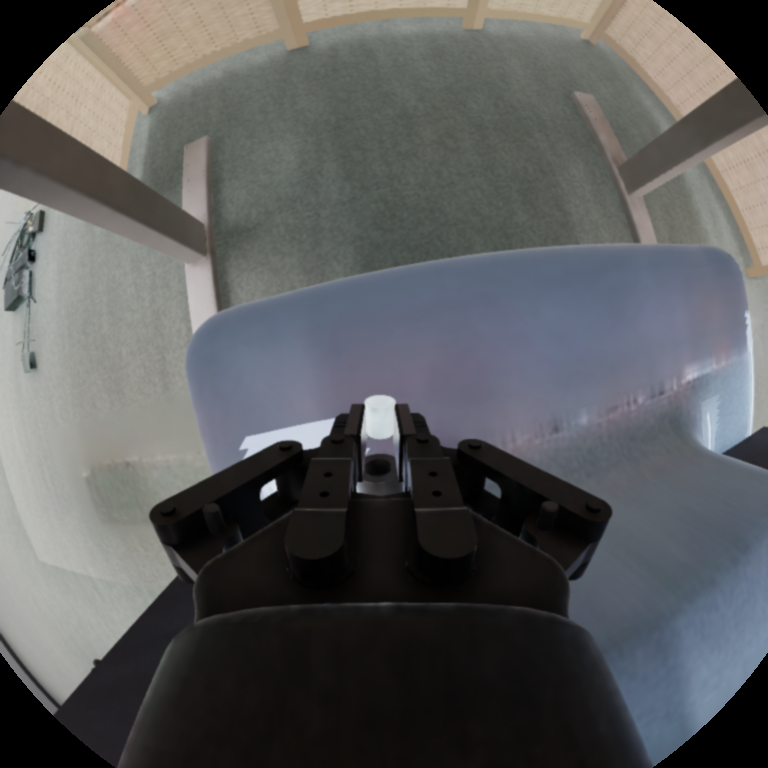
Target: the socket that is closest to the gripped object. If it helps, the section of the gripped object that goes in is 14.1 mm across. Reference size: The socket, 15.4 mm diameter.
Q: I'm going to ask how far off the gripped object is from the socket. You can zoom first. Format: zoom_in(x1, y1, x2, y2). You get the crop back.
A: zoom_in(320, 350, 460, 490)
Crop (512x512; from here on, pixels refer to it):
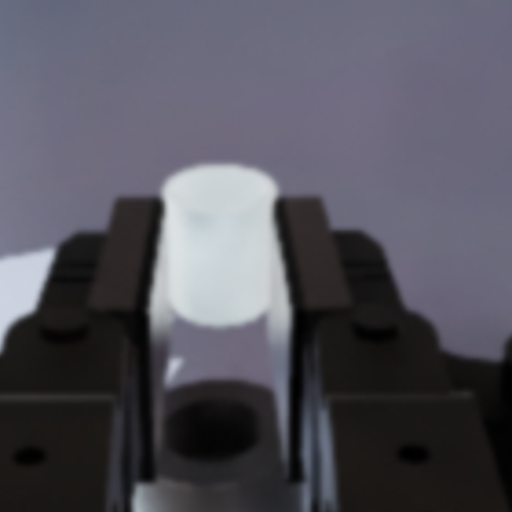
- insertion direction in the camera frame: [0.06, 0.92, 0.39]

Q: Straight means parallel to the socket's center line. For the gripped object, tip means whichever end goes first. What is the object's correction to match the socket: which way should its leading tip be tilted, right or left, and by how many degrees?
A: Right, 4 degrees

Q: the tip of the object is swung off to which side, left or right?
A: left
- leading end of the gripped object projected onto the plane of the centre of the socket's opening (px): (232, 442)

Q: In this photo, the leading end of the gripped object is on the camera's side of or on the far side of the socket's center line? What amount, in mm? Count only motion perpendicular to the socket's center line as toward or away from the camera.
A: camera's side, 3.7 mm
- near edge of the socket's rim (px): (214, 461)
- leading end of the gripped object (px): (220, 303)
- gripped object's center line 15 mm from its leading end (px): (220, 203)

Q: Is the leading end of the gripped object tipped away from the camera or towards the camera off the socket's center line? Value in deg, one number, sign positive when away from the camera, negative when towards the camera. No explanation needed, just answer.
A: -1
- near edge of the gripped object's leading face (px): (223, 329)
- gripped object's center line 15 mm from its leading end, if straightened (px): (212, 205)

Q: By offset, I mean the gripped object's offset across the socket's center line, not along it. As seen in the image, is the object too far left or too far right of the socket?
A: Too far right
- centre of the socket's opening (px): (212, 429)
